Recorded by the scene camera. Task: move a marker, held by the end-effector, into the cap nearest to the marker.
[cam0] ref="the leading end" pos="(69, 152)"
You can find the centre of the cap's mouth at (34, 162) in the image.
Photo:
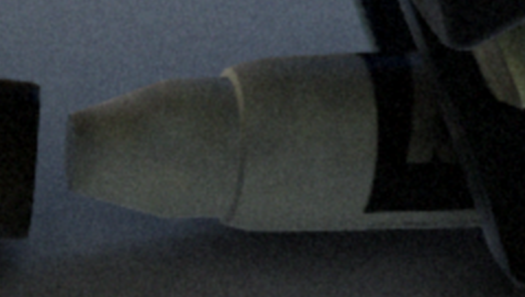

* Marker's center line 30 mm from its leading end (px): (361, 141)
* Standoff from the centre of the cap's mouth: 3.6 mm
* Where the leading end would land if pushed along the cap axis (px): (35, 151)
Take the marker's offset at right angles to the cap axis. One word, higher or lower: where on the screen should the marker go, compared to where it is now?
lower
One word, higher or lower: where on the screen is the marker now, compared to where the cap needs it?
higher
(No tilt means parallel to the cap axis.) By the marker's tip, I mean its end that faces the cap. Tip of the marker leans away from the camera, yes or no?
No
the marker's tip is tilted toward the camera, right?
yes
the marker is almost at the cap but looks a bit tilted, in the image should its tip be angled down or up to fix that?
its tip should be angled up.
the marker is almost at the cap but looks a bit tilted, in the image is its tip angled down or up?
its tip is angled down.
